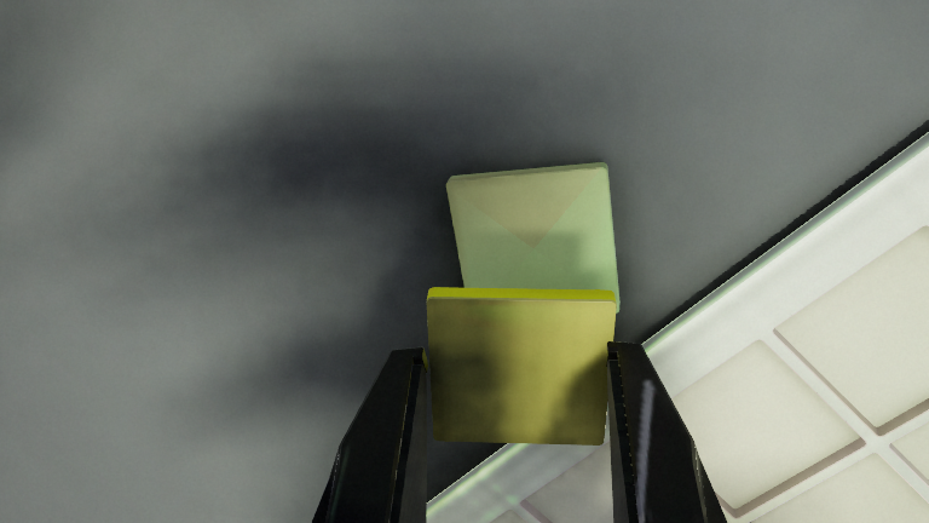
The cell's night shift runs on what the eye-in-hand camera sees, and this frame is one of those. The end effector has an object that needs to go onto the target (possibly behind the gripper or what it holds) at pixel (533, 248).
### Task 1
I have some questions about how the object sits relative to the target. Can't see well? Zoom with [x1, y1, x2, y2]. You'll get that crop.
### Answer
[230, 20, 720, 510]
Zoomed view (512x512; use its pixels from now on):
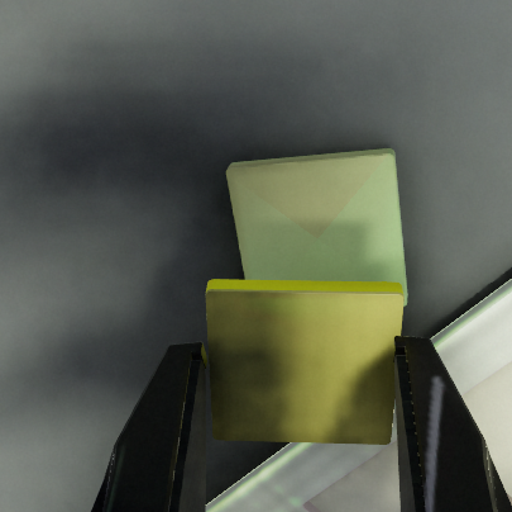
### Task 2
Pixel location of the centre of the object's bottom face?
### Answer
x=302, y=358
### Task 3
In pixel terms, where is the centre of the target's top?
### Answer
x=317, y=239
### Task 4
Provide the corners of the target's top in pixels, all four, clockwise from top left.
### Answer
x=223, y=168, x=394, y=152, x=408, y=307, x=250, y=314
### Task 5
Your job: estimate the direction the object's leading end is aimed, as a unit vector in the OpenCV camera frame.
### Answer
[0.06, -0.50, 0.87]
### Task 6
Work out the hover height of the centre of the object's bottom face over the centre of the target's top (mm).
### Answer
20.8 mm
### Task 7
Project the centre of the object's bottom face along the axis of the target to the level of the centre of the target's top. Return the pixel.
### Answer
x=319, y=290
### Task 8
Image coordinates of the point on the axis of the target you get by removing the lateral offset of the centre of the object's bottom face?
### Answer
x=300, y=301
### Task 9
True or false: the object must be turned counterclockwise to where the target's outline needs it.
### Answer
True
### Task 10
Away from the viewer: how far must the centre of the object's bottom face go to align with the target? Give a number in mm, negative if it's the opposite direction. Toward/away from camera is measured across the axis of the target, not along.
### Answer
-9.1
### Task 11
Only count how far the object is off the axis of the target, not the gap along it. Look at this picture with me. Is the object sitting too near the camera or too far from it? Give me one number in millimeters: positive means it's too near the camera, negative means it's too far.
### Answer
-9.1 mm
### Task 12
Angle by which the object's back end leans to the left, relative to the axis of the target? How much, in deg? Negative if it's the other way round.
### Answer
-8.4
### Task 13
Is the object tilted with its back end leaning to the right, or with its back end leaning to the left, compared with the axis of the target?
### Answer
Right
